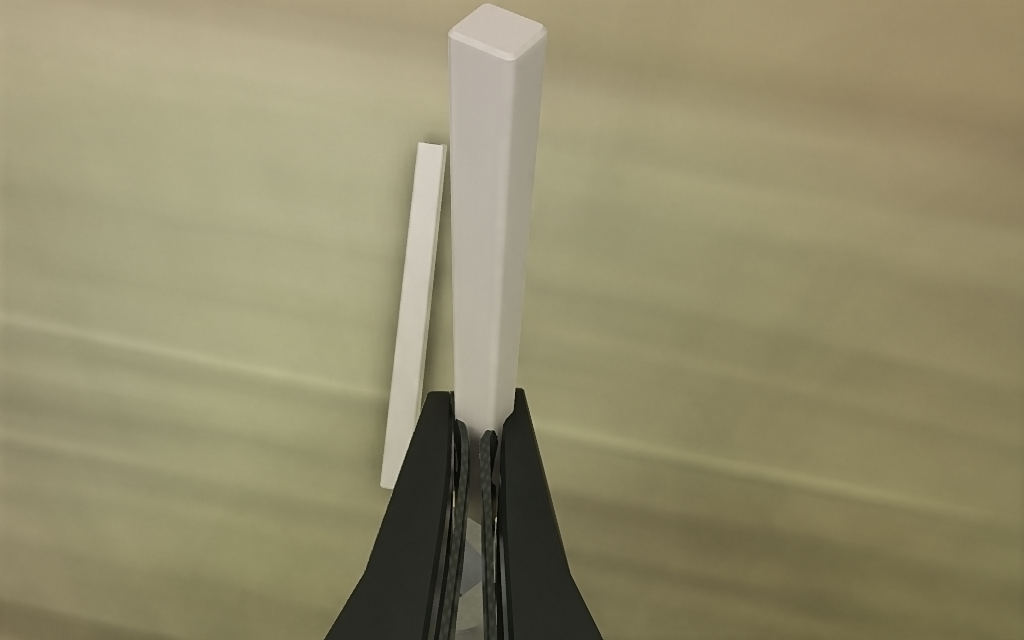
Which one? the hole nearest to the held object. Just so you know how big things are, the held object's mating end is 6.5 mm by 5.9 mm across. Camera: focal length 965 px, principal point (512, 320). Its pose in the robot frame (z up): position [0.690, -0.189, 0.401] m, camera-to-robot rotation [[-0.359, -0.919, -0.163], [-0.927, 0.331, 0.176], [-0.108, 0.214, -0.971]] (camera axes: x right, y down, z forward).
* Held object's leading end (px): (480, 507)
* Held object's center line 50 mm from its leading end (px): (488, 292)
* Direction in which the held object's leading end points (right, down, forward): [-0.04, 0.66, 0.75]
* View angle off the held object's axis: 30°
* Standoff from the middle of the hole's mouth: 28.8 mm
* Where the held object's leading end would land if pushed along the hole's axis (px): (476, 597)
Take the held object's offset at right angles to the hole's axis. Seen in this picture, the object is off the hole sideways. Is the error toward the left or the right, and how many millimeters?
Toward the right, 4.9 mm
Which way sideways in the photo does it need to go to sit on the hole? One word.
left
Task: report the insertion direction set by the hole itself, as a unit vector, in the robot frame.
[-0.74, 0.40, -0.54]
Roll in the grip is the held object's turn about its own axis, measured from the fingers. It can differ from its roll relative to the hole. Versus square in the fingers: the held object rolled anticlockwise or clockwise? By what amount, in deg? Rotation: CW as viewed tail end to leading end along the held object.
Clockwise, 32°
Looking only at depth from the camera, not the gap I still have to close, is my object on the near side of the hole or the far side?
It's on the near side.
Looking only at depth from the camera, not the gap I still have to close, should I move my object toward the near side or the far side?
Toward the far side.
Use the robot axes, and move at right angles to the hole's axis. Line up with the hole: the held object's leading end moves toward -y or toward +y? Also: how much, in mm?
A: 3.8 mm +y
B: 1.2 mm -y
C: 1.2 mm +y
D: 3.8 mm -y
A
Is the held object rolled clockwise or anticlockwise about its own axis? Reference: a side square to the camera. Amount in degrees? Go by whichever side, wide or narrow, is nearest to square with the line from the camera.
Clockwise, 32°
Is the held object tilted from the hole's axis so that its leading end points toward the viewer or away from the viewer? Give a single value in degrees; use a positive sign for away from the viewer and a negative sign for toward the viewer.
3
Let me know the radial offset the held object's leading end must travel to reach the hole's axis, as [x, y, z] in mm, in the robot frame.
[5.3, 3.8, -4.4]
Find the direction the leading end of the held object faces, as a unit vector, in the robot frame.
[-0.71, 0.39, -0.59]
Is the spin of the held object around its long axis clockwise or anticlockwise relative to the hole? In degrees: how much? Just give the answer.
Anticlockwise, 16°
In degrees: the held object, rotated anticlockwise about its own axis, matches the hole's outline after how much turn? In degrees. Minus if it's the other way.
-16
